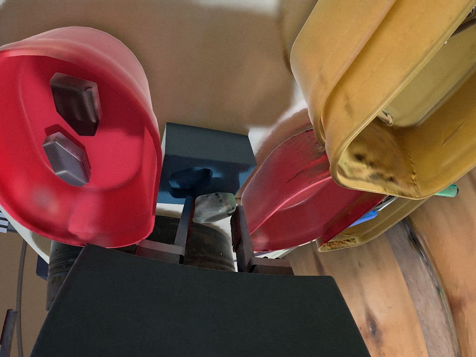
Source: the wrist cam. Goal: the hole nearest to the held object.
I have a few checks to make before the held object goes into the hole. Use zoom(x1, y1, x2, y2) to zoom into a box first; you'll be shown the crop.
zoom(130, 90, 290, 250)
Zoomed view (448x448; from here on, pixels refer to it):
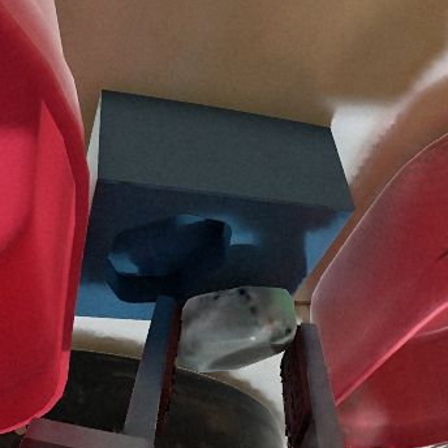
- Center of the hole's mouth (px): (166, 263)
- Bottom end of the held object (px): (229, 306)
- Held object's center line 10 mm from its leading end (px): (232, 336)
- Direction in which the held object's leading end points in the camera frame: [-0.13, -0.91, 0.39]
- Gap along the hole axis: 6.1 mm
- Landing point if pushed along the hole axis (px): (227, 289)
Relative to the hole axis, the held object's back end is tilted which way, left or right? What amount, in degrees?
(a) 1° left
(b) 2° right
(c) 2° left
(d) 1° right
c
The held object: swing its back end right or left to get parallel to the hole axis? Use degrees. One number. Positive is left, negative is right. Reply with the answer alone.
-2
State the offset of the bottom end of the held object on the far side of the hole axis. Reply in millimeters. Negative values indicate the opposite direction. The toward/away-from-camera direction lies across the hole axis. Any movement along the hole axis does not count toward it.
18.1
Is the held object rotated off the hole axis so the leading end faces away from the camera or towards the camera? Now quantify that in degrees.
12° towards
